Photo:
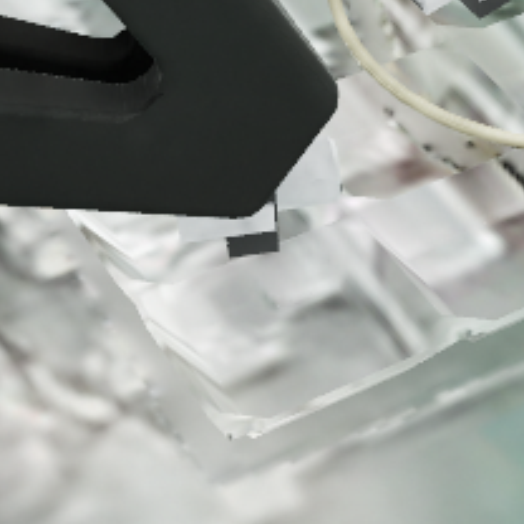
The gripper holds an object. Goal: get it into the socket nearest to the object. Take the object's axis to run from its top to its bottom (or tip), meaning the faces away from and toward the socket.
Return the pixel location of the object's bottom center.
(246,217)
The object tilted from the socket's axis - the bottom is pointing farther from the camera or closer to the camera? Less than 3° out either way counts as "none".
none
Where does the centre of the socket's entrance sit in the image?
(296,319)
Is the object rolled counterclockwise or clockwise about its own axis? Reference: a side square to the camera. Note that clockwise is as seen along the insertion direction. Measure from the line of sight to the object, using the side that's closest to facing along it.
Counterclockwise
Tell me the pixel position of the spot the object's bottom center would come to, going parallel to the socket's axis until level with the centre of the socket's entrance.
(250,285)
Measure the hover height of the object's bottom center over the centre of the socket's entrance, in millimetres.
9.4
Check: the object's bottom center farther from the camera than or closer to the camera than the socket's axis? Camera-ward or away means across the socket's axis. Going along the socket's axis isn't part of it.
Farther
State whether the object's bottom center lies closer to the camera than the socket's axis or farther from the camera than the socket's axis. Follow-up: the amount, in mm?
4.6 mm farther
